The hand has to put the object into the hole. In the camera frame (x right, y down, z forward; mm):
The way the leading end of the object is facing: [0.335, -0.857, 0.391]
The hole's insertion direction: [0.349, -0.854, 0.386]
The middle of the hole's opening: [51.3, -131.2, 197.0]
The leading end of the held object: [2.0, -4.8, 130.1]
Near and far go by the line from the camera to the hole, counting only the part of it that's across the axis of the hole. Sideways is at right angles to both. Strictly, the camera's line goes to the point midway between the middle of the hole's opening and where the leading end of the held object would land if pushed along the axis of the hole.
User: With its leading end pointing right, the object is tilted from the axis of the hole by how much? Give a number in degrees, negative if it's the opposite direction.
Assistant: -1
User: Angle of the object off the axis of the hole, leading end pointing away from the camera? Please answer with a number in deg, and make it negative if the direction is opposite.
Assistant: 0
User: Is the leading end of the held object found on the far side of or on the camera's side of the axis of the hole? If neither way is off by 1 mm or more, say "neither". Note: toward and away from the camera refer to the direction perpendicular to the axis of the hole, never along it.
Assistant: camera's side
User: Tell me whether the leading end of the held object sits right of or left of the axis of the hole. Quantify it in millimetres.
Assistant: right, 2.1 mm
